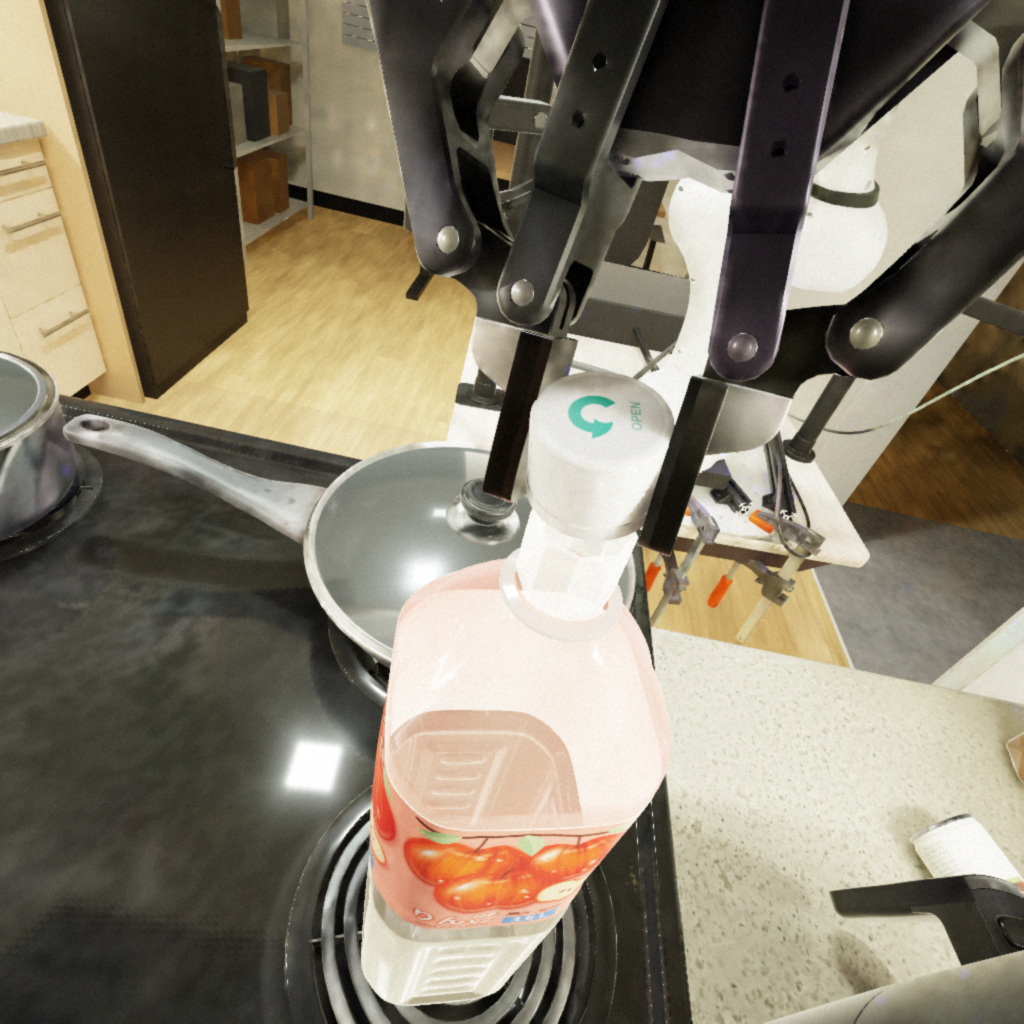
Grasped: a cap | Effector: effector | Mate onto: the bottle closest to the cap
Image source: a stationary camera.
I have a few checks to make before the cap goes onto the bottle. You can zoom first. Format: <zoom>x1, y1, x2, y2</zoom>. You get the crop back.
<zoom>460, 420, 690, 650</zoom>
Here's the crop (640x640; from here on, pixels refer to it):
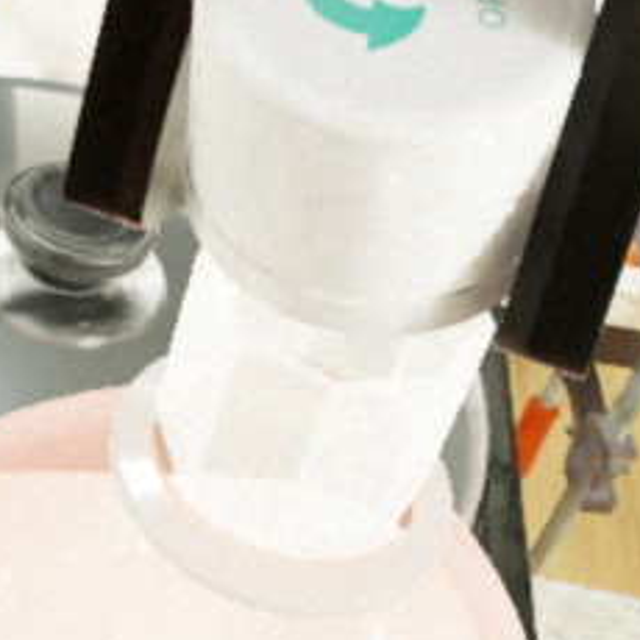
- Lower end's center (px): (366, 188)
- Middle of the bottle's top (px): (346, 286)
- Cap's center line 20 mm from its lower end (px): (392, 15)
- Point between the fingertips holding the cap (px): (336, 266)
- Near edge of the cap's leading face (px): (320, 331)
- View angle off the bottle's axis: 51°
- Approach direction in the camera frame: [-0.19, 0.74, 0.65]
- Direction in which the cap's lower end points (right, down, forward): [0.01, 0.62, 0.78]
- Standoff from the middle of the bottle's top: 6 mm
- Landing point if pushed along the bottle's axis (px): (345, 244)
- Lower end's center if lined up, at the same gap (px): (367, 229)

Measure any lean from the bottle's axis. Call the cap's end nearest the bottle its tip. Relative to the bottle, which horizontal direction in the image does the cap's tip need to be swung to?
Left

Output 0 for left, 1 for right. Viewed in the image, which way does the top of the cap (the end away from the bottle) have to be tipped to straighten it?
1

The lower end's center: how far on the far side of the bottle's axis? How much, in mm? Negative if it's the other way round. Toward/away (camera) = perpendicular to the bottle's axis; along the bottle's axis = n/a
5

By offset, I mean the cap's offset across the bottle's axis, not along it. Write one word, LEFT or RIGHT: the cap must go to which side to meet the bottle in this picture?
RIGHT

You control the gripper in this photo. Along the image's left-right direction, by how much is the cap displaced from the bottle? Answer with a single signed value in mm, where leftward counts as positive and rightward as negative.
+1 mm

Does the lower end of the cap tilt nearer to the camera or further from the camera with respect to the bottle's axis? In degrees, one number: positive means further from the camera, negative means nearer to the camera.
13

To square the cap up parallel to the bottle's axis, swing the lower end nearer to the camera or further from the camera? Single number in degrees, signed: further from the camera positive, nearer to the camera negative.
-13
